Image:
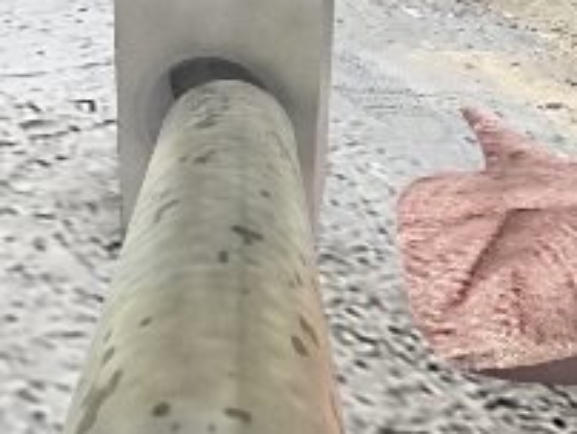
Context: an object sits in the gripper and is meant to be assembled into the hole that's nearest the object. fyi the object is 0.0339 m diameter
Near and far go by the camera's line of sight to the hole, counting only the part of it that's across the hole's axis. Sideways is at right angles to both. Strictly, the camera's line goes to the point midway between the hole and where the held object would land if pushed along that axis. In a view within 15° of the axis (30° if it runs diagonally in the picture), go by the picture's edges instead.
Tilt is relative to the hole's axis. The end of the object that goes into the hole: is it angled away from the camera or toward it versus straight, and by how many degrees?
Away from the camera, 13°
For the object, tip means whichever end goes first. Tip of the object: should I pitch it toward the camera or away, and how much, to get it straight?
Toward, 13°
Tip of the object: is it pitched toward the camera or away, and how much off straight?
Away, 13°
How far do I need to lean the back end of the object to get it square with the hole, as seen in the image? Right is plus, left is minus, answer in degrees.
-4°
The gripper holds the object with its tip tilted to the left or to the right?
The tip is tilted to the left.
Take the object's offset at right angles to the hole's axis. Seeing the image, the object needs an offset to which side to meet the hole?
The left
